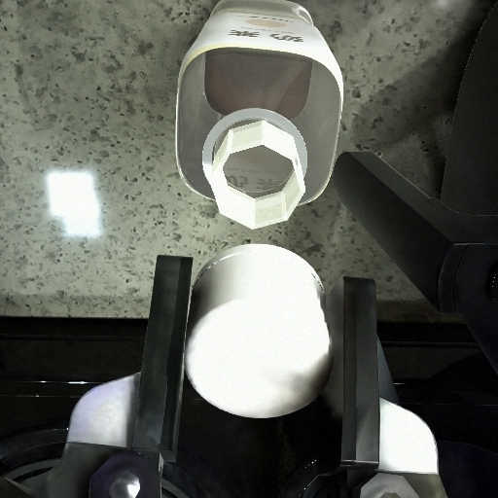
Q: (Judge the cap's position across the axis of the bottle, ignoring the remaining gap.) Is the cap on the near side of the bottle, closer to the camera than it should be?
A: No
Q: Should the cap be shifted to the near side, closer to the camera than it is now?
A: Yes
